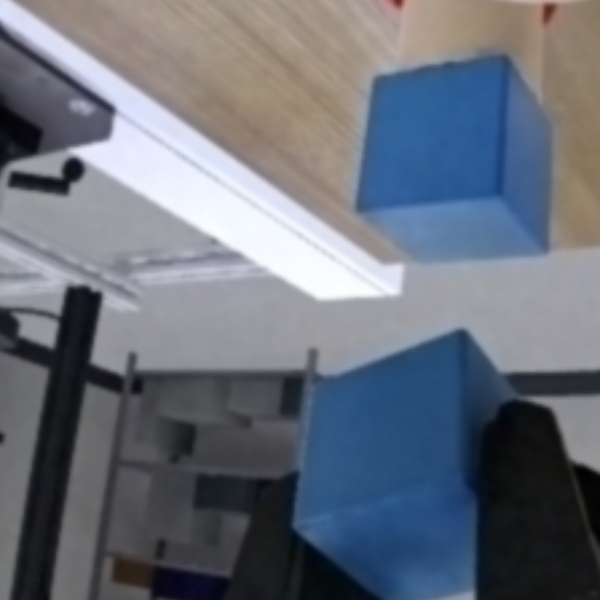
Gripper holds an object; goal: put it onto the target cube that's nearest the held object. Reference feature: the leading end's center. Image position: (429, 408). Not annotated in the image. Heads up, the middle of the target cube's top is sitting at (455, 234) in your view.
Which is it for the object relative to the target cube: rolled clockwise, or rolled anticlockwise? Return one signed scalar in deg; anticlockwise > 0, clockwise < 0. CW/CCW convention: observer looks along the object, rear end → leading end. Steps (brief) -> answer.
Across its leading end, its midline runs from (355, 433) to (508, 379)
Matched to the target cube, that would run from (350, 427) to (513, 386)
So it's rolled about 7° anticlockwise
So: 7
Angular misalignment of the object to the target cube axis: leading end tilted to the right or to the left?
Left
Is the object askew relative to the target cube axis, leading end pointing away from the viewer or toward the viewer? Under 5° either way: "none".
Away
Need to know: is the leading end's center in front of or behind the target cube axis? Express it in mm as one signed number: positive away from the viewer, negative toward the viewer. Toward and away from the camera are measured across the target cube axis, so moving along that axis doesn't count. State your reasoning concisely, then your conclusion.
Leading end at (429, 408), target cube at (455, 234)
Gap along the axis ≈ 33.4 mm
Pushed straight on, it lands at (446, 225)
Its miss has a component of 8.4 px toward the viewer
Scale that way ≈ 2.03 px/mm
Offset = 8.4 / 2.03 = 4.1 mm
So: -4.1
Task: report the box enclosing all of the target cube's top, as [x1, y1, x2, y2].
[351, 196, 551, 265]
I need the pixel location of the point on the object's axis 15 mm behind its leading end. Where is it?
(428, 480)
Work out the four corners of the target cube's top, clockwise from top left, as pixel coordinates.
(351, 211), (501, 196), (551, 257), (418, 265)
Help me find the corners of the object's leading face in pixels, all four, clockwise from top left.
(306, 383), (466, 322), (546, 429), (399, 477)
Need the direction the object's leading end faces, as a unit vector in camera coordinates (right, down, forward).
[0.08, -0.65, 0.76]
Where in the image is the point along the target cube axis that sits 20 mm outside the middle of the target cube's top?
(446, 339)
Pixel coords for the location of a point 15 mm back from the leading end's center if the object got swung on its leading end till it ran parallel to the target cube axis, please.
(420, 495)
